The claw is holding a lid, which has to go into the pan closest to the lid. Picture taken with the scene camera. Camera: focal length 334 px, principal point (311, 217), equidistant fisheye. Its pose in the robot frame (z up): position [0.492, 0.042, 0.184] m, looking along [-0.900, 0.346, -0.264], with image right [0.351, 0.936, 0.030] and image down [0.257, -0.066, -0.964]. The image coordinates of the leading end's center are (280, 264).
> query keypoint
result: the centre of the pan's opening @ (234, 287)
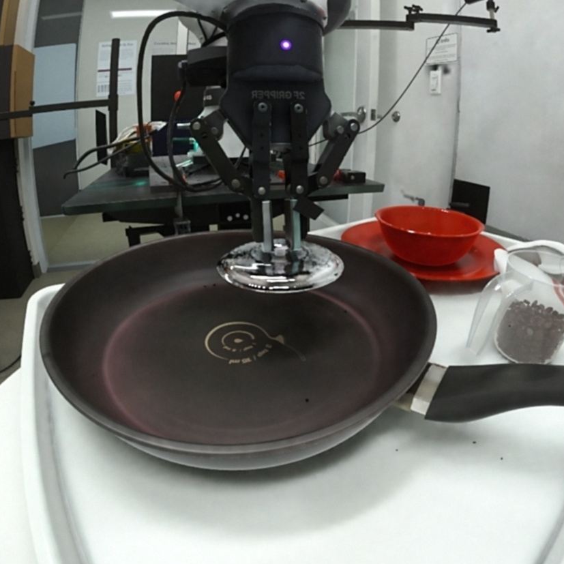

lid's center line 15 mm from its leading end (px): (280, 246)
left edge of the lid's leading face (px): (216, 266)
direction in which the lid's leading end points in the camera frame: [-0.02, 0.97, 0.25]
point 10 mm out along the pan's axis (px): (233, 275)
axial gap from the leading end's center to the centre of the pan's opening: 20.5 mm
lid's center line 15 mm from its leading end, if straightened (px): (280, 246)
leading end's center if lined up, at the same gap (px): (233, 263)

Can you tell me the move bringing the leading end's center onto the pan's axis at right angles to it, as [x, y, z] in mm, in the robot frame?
[-11.0, -34.7, 0.0]

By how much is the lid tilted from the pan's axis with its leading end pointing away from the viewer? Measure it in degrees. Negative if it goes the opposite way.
-1

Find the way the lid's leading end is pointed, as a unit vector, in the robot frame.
[0.02, 0.00, -1.00]

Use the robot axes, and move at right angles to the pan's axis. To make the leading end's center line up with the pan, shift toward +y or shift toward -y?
-y
